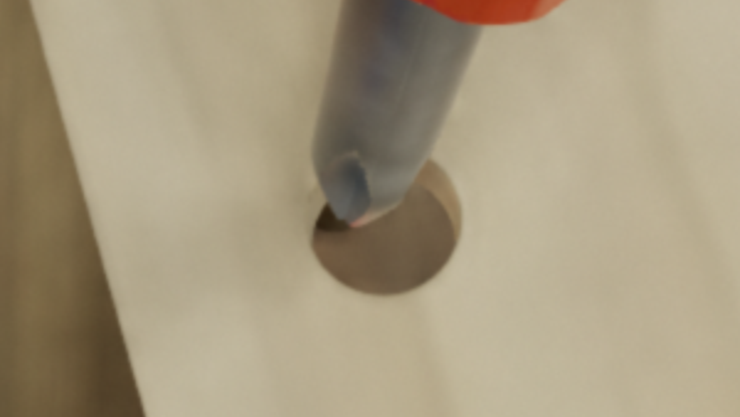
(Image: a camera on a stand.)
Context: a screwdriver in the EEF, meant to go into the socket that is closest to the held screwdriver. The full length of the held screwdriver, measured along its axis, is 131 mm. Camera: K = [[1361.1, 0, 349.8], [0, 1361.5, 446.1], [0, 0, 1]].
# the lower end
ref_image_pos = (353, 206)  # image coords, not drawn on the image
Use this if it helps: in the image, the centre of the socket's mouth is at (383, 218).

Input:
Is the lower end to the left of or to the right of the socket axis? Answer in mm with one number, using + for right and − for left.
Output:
-2.8
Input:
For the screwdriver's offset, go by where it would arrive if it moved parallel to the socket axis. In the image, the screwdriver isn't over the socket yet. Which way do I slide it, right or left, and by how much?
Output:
Right, 2.8 mm
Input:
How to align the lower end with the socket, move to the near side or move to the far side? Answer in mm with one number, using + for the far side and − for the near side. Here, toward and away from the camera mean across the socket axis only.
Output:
-0.6
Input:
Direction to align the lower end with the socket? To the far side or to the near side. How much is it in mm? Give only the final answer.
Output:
0.6 mm to the near side
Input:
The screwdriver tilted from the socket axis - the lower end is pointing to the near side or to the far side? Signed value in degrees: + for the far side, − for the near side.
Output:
-6
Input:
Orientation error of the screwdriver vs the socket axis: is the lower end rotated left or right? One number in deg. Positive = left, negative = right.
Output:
+9
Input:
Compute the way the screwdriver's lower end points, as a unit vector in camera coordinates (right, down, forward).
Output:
[-0.12, 0.23, 0.97]
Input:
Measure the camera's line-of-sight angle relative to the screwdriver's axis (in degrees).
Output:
25
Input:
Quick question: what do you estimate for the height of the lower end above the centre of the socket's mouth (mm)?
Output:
2.5
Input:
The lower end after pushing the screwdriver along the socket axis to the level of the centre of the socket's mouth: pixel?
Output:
(354, 214)
